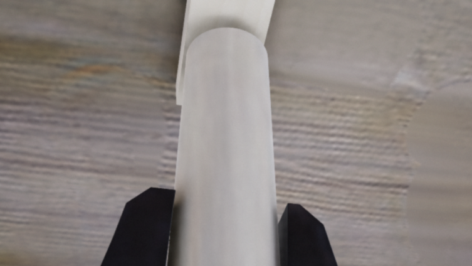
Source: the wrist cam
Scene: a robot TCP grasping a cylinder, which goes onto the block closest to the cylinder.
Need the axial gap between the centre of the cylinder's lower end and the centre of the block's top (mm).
6
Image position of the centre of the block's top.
(224, 44)
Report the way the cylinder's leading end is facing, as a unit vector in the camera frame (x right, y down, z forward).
[0.00, -0.76, 0.65]
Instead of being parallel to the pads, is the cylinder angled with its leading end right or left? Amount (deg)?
1 degree left
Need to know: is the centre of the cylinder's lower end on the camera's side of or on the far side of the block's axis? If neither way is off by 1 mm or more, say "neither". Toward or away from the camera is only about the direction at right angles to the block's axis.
far side
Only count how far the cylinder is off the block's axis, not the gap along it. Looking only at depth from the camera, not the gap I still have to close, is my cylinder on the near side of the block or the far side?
It's on the far side.
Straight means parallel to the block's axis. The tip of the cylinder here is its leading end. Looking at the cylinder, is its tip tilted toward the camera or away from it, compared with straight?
toward
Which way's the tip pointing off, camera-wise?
Toward the camera.
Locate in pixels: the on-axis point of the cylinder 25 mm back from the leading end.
(225, 110)
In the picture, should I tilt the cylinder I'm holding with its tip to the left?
Yes
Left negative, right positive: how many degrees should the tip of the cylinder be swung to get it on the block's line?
-7°
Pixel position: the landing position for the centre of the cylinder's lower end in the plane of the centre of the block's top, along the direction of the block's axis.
(225, 50)
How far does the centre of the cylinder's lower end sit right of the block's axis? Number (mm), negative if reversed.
0
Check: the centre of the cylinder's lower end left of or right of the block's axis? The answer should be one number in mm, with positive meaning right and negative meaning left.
0
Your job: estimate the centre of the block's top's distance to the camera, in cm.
19.7 cm
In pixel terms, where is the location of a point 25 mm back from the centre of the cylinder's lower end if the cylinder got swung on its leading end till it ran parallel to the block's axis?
(233, 101)
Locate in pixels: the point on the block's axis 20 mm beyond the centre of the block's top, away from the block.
(229, 75)
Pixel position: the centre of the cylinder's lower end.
(227, 60)
